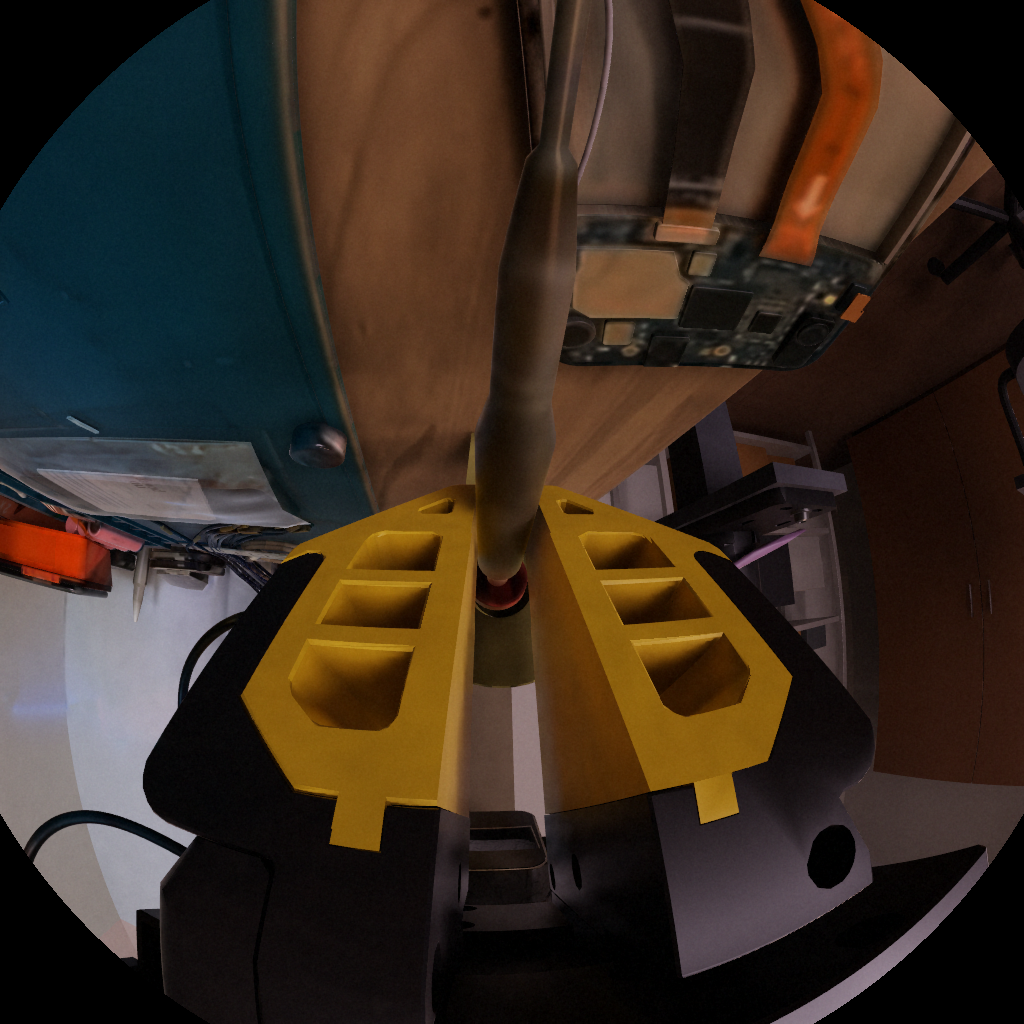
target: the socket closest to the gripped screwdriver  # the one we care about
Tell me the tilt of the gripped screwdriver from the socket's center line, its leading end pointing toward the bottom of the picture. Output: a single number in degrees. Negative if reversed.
10
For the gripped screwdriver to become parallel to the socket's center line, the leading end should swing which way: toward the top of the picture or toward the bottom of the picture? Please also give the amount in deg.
10° up
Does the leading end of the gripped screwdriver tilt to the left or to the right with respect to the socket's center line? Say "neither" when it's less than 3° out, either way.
Left
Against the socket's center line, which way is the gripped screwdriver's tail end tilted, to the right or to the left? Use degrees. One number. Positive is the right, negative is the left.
5
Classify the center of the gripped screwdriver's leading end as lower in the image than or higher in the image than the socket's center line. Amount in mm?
0 mm
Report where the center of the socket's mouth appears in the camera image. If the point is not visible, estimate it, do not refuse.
(499, 584)
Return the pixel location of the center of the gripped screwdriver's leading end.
(496, 582)
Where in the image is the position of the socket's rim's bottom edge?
(499, 617)
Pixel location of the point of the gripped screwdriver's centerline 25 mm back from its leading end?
(500, 553)
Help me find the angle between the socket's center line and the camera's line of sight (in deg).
6
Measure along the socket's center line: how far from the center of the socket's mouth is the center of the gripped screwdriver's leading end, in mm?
Unclear from nearly end-on: about 6 to 19 mm. A look from the side would help.
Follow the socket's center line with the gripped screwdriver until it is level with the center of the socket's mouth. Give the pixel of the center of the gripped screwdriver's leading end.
(498, 585)
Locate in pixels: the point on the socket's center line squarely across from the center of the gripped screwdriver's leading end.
(498, 581)
